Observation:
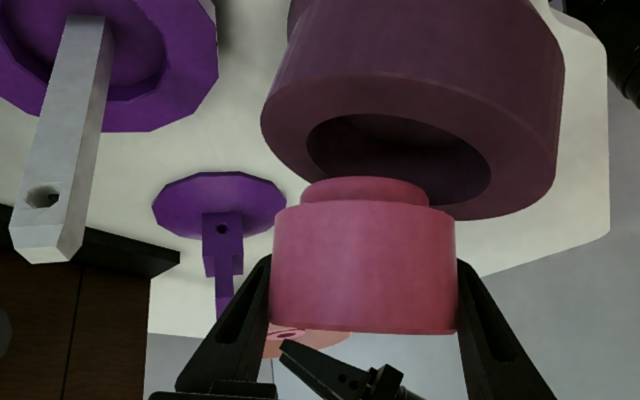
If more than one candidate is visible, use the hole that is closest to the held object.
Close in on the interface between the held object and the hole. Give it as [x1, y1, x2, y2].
[180, 50, 530, 400]
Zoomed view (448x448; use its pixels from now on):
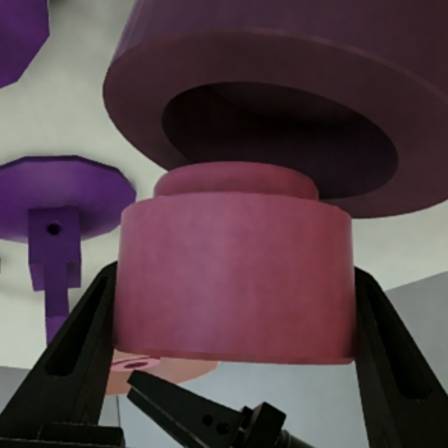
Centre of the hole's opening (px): (272, 150)
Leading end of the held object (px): (234, 186)
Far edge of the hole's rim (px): (259, 191)
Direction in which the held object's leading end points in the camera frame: [0.05, -0.96, 0.27]
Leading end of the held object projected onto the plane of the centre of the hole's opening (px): (242, 157)
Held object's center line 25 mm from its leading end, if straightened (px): (215, 254)

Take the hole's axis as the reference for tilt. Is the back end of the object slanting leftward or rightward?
It slants rightward.

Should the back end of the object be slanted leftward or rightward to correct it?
It should be slanted leftward.

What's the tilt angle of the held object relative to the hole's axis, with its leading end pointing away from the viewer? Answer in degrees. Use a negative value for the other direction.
-4.8

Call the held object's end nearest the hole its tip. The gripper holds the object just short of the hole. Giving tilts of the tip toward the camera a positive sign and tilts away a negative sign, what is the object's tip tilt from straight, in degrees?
+4.8°

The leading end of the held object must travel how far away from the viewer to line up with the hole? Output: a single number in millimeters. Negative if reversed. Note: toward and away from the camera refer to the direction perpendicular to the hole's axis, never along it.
-11.0

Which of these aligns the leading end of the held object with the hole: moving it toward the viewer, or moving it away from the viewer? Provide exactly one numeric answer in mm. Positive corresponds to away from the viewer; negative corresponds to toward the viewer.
-11.0
